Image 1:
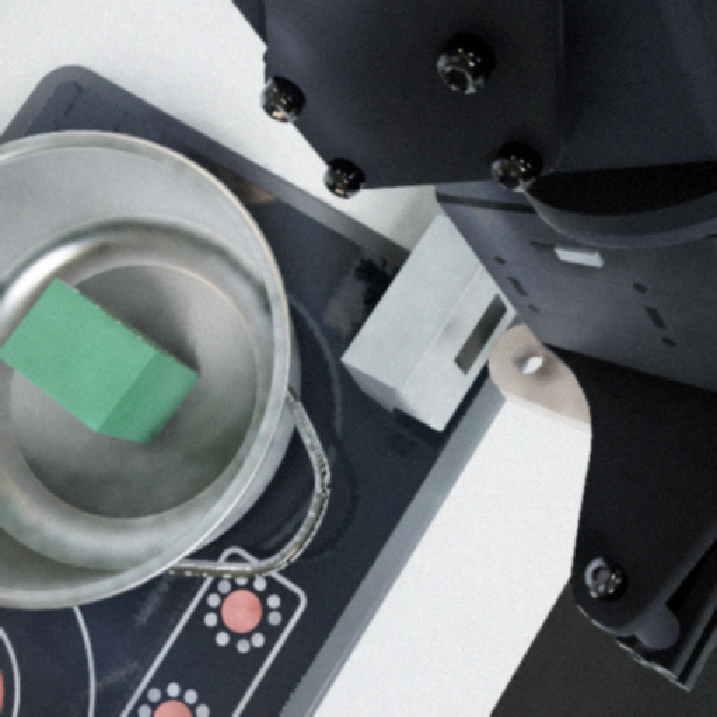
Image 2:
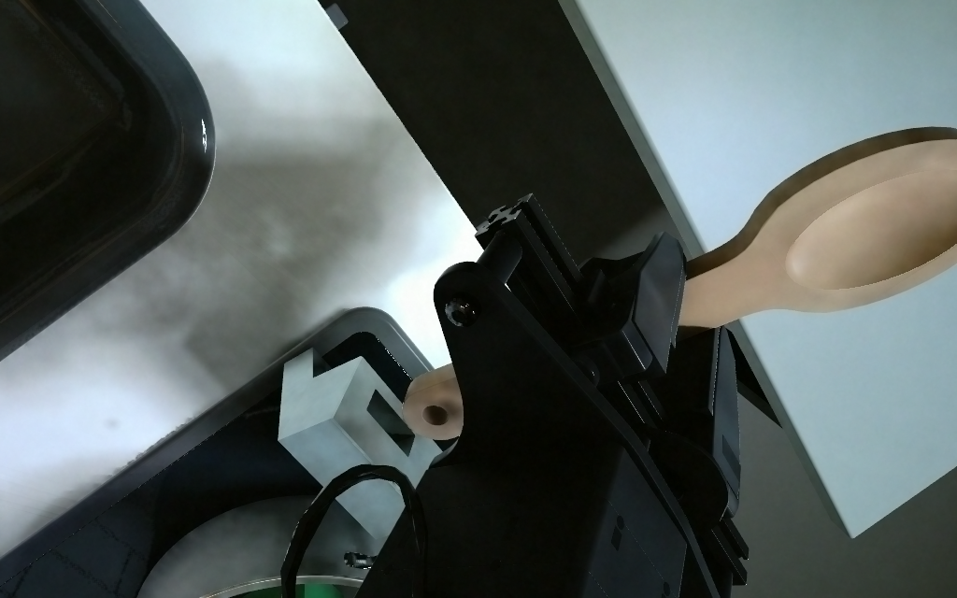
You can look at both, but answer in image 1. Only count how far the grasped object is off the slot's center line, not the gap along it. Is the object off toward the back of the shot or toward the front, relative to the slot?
Toward the back

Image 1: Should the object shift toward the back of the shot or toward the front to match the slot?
Toward the front

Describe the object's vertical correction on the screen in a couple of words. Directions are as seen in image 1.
Move it up

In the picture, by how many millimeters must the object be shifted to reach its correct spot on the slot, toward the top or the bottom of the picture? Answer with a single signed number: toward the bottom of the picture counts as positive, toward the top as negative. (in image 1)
-1.9 mm
